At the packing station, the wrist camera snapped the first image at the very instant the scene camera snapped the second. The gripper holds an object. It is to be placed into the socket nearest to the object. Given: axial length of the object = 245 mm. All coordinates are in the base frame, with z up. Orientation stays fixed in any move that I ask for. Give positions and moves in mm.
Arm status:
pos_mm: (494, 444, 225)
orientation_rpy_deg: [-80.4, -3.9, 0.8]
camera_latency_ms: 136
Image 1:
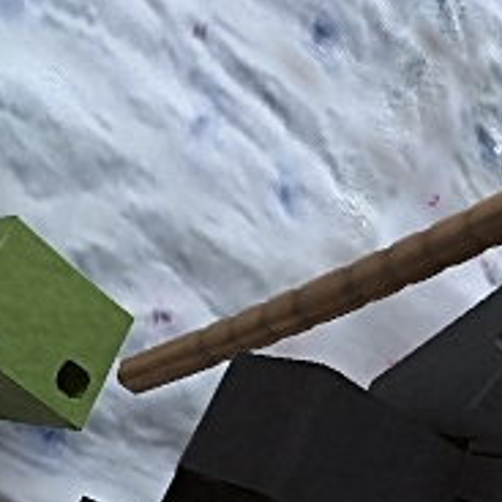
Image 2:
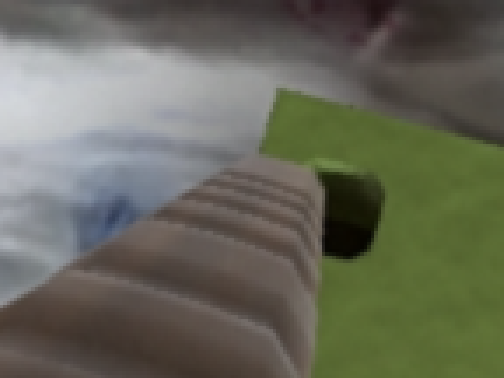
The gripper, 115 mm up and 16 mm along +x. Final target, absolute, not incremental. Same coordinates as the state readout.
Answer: (510, 444, 340)

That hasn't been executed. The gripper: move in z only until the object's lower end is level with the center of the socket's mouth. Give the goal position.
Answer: (494, 444, 210)

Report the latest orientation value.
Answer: [-80.4, -3.9, 0.8]
